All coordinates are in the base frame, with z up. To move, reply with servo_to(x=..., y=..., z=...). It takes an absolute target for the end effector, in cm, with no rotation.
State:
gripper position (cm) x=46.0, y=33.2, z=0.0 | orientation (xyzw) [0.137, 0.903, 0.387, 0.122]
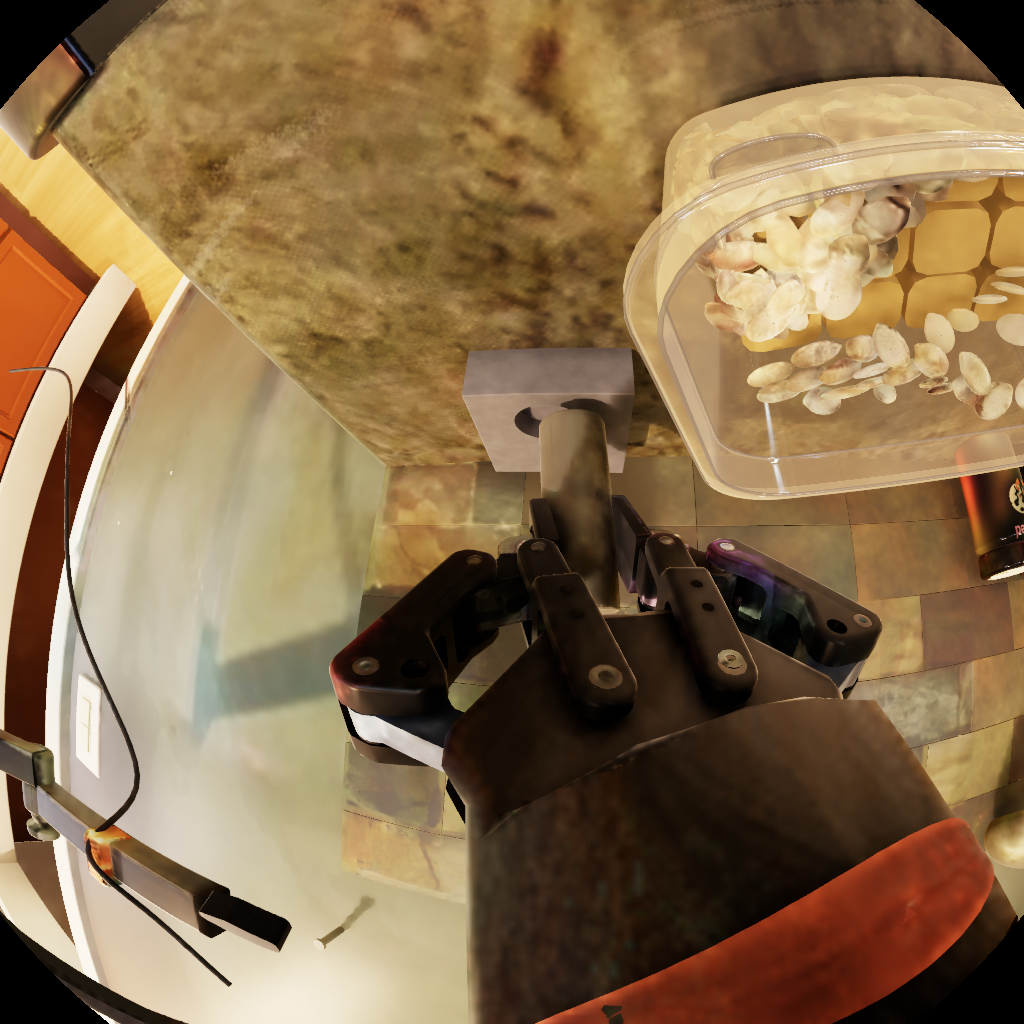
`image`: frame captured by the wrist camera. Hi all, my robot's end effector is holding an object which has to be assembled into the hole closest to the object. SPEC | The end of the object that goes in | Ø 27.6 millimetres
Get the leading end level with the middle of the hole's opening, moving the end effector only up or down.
servo_to(x=46.0, y=33.2, z=-0.8)
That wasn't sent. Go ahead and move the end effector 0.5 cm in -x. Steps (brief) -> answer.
Now at x=46.0, y=33.2, z=0.0
Move by x=-0.5, y=0.0, z=0.0
x: 46.0 - 0.5 = 45.5
y: 33.2 + 0.0 = 33.2
z: 0.0 + 0.0 = 0.0
Answer: servo_to(x=45.5, y=33.2, z=0.0)
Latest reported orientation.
[0.137, 0.903, 0.387, 0.122]
